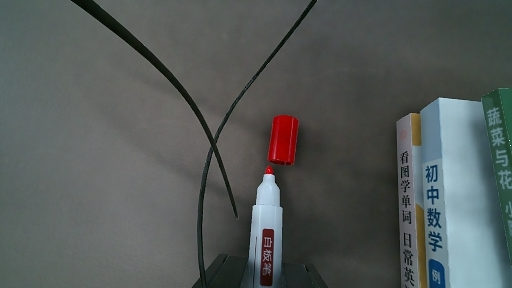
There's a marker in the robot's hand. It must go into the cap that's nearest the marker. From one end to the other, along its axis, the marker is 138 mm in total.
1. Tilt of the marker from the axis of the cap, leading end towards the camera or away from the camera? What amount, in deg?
11° away
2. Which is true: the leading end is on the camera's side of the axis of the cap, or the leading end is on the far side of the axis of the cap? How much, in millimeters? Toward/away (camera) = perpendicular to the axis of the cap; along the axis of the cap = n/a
Hard to tell from this view: somewhere between 8 mm to the camera's side and 8 mm to the far side. A closer look or another angle would help.
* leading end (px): (269, 166)
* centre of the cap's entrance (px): (280, 162)
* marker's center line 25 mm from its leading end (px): (267, 208)
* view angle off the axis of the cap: 81°
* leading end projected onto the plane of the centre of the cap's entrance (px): (270, 160)
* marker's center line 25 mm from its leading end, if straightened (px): (263, 208)
